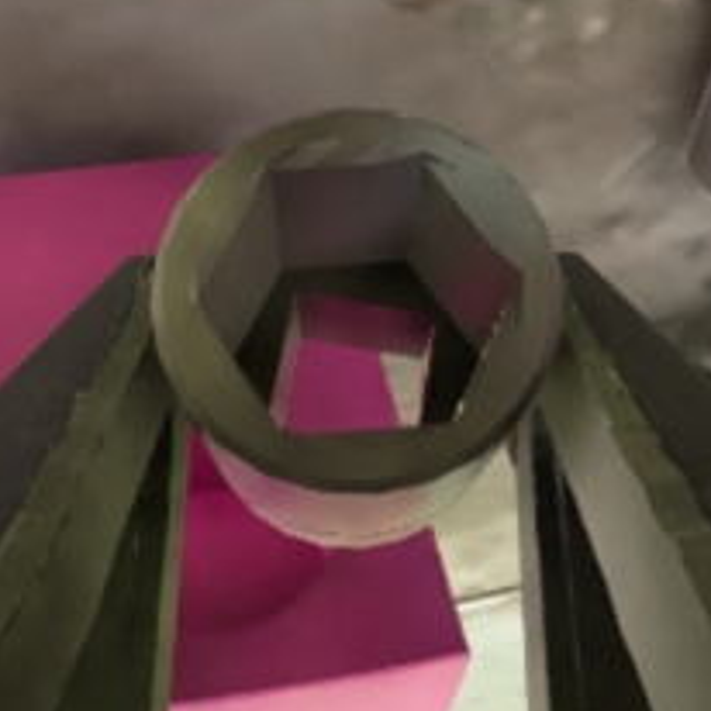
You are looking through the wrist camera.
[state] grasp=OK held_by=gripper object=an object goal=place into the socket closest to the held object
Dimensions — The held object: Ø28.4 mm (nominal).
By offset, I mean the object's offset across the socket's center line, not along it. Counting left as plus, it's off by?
-16.3 mm
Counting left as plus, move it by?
16.3 mm
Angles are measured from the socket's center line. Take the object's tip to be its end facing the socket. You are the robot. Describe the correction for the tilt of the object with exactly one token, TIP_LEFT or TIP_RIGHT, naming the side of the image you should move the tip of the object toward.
TIP_LEFT
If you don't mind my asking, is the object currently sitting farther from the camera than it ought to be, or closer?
closer
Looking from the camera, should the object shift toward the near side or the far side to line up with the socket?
Far side
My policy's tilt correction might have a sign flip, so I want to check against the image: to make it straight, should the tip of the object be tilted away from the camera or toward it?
The tip should be tilted toward the camera.
